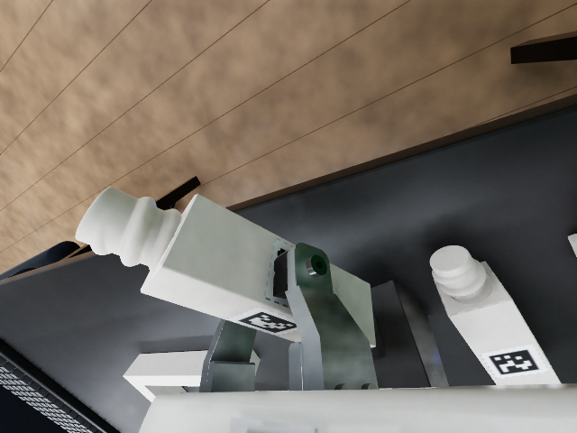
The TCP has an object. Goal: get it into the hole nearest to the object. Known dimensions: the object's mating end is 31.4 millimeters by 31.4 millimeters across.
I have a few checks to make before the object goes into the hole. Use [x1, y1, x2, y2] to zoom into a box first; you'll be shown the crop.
[180, 73, 540, 433]
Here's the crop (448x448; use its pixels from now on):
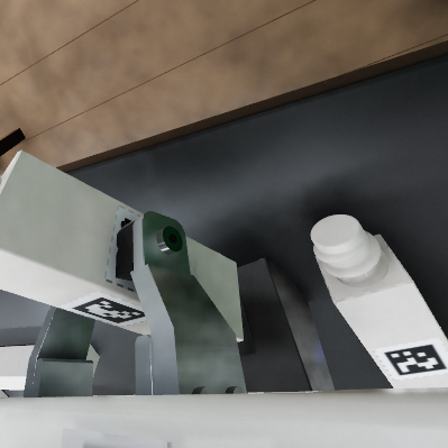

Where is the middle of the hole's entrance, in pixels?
(216, 323)

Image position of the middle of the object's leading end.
(211, 305)

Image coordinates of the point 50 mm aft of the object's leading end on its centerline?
(117, 266)

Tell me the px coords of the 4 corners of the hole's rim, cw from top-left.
(184, 300), (236, 282), (256, 352), (194, 365)

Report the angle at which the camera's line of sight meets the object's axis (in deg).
44.6°

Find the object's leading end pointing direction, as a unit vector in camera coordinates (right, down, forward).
[0.79, 0.46, 0.40]

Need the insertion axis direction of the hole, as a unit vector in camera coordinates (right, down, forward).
[0.66, 0.49, 0.58]

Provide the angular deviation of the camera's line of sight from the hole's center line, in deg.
30.4°

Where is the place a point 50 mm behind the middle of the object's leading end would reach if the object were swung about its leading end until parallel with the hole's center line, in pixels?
(136, 268)

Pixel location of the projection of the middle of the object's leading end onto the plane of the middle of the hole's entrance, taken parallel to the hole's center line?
(241, 320)

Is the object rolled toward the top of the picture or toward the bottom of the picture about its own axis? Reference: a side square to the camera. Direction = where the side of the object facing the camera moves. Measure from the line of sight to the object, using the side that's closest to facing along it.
Up

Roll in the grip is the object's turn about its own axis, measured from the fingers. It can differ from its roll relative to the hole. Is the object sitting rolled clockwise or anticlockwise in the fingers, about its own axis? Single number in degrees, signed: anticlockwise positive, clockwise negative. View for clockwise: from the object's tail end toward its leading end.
-1.2

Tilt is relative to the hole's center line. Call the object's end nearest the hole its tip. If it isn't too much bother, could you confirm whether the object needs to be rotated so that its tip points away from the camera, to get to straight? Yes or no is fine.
Yes

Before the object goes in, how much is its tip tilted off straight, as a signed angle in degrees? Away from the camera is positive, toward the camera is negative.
-12.5°

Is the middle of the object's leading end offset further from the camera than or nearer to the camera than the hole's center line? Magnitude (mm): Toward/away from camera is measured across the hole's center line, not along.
Nearer, 12.5 mm

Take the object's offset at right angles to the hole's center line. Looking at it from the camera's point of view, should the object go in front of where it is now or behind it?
behind

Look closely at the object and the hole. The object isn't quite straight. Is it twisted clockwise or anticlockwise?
clockwise

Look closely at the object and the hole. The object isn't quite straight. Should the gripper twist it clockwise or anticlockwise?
anticlockwise
